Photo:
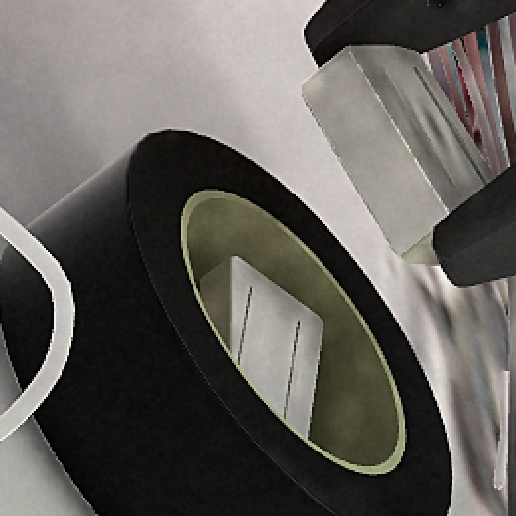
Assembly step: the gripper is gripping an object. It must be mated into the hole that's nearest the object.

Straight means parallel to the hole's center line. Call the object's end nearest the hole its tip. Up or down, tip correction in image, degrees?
Up 3°
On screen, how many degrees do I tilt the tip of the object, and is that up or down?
3°, up
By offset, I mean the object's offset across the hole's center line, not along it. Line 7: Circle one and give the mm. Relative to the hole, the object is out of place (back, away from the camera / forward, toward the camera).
Back, away from the camera, 8.2 mm
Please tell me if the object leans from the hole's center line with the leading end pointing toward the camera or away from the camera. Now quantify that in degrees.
Toward, 2°
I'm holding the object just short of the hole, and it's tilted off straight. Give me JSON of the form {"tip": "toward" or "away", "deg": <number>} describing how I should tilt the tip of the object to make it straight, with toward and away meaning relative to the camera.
{"tip": "away", "deg": 2}
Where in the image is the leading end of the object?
(380, 173)
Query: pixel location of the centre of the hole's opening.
(295, 330)
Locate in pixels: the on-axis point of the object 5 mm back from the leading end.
(412, 148)
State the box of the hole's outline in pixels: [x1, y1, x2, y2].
[187, 198, 399, 464]
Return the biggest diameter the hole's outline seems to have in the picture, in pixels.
318 px
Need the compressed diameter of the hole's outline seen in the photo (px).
124 px
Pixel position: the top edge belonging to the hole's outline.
(200, 200)
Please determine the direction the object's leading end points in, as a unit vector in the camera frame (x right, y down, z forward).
[-0.74, 0.60, 0.31]
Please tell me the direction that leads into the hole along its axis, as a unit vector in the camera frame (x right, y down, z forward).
[-0.75, 0.56, 0.34]
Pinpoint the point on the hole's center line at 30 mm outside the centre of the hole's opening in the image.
(490, 188)
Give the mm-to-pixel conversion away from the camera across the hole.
3.4
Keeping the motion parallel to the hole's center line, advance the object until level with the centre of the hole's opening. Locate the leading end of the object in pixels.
(272, 253)
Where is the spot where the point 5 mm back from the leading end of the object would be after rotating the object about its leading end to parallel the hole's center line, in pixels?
(412, 150)
